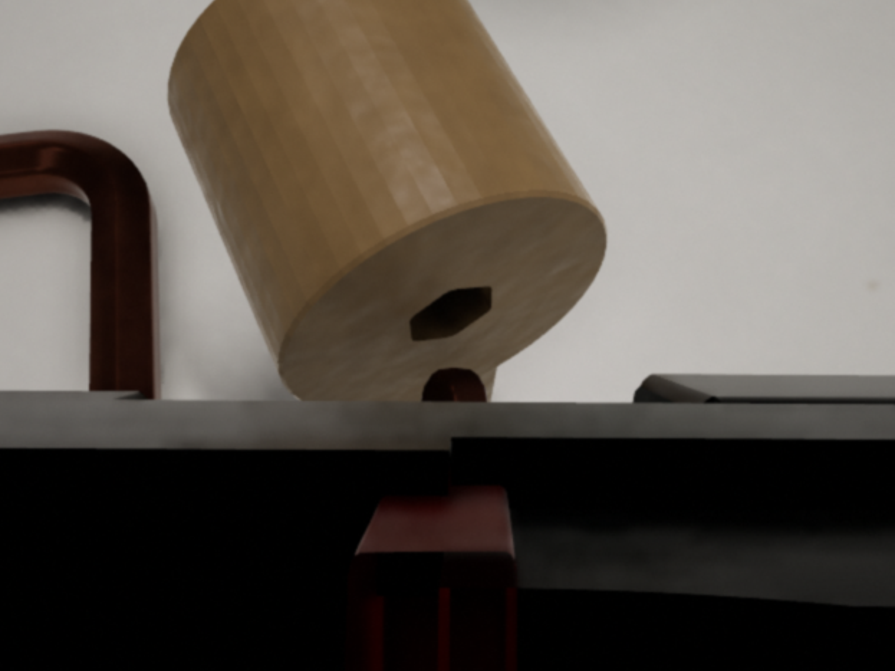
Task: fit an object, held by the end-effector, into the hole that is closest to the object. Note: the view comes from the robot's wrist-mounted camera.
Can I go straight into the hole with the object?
Not yet. Swing the object's tail end 28° right and 10° towards the camera, pivoting on its leading end. Shift the object 2.7 mm right and 3.3 mm towards the camera. Then guide it straight in.
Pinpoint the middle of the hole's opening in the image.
[451, 314]
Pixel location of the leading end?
[455, 371]
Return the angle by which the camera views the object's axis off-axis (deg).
78°
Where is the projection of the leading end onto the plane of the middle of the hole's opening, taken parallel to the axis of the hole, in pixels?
[436, 335]
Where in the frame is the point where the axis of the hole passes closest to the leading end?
[470, 351]
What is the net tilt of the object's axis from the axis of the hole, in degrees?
29°
